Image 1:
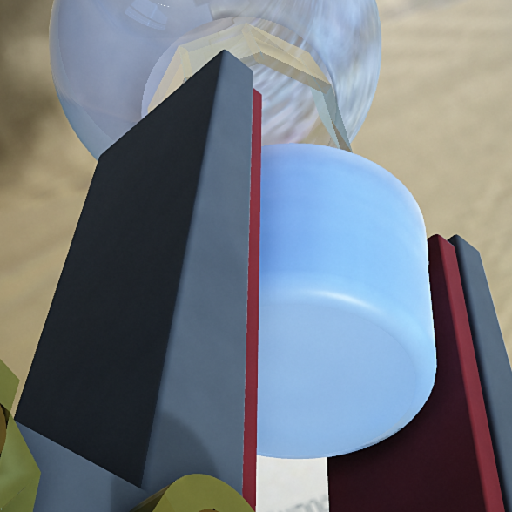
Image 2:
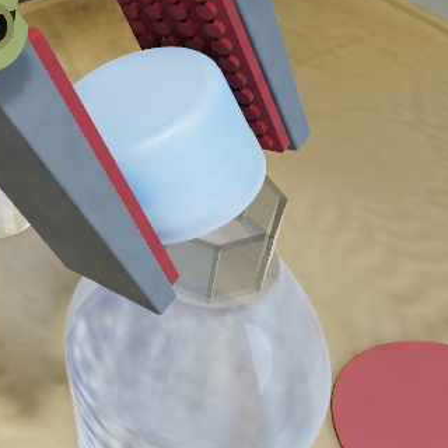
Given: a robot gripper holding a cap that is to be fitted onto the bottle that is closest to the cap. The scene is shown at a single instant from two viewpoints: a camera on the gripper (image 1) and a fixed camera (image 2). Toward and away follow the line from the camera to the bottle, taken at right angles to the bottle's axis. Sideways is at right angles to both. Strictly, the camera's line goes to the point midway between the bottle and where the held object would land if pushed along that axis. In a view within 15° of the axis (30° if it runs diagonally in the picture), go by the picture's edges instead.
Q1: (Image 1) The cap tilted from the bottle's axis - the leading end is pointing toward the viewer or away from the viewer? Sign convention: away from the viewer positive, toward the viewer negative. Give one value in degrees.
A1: -19
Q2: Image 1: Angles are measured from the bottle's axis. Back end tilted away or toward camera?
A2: away
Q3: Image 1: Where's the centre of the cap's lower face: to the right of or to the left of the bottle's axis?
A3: Right
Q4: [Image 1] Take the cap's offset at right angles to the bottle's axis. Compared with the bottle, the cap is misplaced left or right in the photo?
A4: Right
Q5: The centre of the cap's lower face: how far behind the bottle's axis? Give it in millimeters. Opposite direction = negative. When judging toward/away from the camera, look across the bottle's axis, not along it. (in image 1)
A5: 9.0
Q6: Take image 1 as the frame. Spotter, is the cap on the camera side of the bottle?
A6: No
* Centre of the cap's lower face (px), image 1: (296, 235)
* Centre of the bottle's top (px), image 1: (253, 151)
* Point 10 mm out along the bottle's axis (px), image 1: (262, 178)
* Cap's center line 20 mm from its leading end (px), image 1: (293, 366)
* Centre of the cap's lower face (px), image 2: (172, 184)
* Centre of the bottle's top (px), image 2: (209, 196)
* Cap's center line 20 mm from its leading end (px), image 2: (129, 107)
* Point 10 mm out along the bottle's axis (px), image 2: (214, 163)
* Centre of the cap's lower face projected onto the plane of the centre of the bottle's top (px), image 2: (169, 214)
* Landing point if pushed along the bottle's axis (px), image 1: (285, 207)
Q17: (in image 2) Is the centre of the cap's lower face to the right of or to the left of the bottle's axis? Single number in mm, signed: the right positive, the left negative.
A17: -6.6
